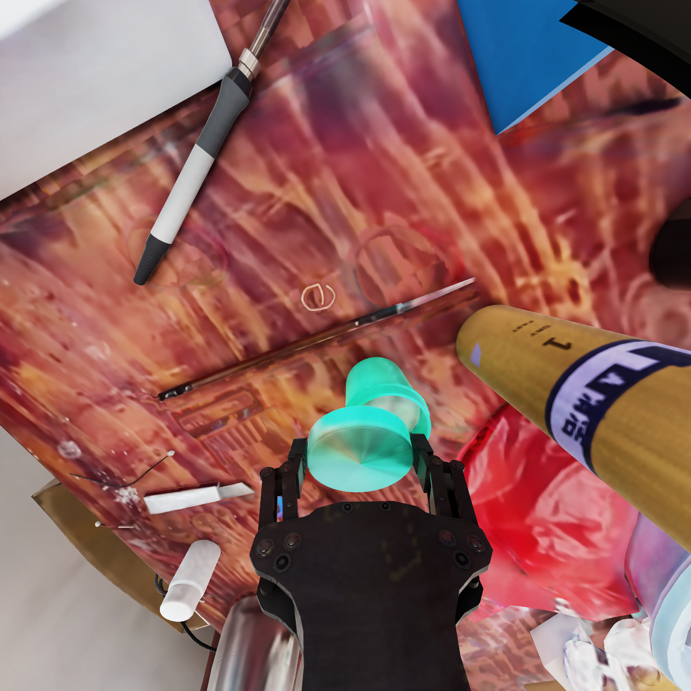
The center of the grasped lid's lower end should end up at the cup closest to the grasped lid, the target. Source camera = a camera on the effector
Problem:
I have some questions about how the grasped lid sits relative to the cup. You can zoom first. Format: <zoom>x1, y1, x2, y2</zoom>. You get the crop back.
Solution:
<zoom>210, 350, 480, 620</zoom>
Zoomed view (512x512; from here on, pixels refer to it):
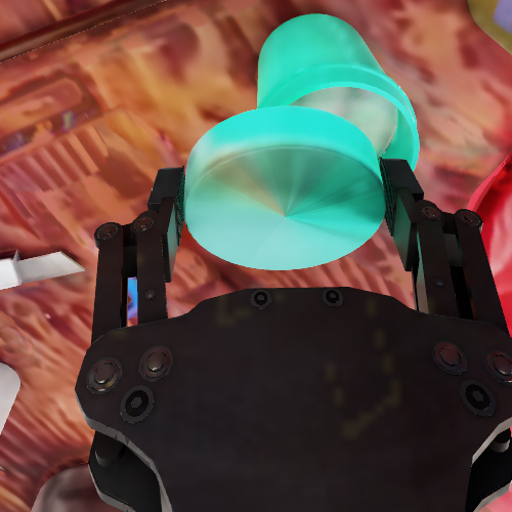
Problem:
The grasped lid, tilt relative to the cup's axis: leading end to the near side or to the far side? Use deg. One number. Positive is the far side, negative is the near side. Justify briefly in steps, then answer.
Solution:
If it were straight, the grasped lid would be seen about 39° from end-on
It's seen about 53° from end-on
Its back end leans 53 - 39 = 14° to the far side, so its leading end points to the near side
So: -14
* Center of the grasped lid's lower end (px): [281, 175]
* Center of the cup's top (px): [338, 153]
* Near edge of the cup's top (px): [326, 81]
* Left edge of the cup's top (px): [257, 167]
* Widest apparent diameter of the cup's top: 163 px
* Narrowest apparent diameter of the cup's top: 136 px
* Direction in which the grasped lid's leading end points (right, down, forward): [-0.02, -0.52, 0.85]
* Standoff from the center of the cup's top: 9.5 mm
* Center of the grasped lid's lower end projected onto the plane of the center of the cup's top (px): [280, 157]
